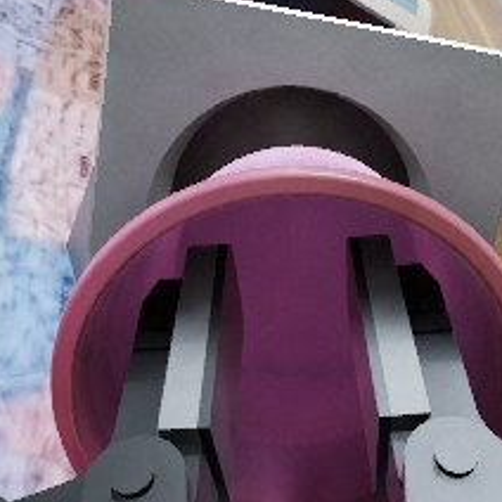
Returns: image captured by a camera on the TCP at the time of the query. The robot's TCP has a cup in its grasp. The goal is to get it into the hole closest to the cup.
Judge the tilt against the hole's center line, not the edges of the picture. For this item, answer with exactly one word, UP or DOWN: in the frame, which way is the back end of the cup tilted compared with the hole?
DOWN
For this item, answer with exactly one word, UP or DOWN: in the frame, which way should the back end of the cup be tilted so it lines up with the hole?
UP
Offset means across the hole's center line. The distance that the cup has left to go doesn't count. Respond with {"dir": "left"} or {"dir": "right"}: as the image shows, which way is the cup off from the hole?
{"dir": "right"}
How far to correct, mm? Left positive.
1.1 mm
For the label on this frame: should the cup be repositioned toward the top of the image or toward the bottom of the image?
Top
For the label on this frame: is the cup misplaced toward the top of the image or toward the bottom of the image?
Bottom
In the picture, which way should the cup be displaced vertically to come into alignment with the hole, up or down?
Up
